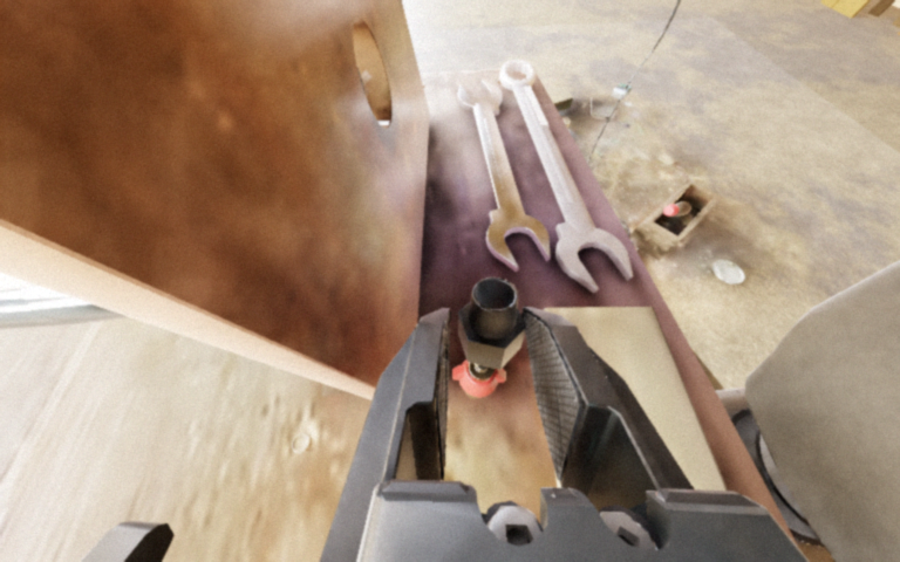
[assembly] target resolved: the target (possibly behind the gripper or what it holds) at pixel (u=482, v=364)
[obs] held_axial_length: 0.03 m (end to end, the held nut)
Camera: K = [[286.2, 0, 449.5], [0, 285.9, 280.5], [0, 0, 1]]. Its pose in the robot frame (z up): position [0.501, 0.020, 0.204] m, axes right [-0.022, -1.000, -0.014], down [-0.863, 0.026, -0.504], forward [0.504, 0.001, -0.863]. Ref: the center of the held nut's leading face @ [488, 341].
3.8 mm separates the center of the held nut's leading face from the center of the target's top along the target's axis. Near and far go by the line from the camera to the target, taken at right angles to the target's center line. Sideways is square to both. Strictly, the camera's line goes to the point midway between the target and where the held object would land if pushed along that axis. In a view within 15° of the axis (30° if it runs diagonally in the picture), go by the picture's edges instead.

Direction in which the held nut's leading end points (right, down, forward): [0.03, 0.67, 0.74]
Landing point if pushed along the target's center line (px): [487, 344]
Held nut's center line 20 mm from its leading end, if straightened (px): [494, 322]
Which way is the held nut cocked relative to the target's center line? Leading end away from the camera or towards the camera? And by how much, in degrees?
11° towards
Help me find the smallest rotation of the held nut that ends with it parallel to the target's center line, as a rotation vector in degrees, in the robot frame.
[1, -12, 0]
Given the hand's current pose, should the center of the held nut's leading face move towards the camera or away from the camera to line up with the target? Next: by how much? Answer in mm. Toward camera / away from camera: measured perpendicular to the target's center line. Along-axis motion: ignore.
8 mm towards
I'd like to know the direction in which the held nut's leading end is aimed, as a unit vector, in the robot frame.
[-0.21, -0.01, -0.98]
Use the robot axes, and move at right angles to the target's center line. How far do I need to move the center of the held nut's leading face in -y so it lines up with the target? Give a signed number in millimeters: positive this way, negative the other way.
-3
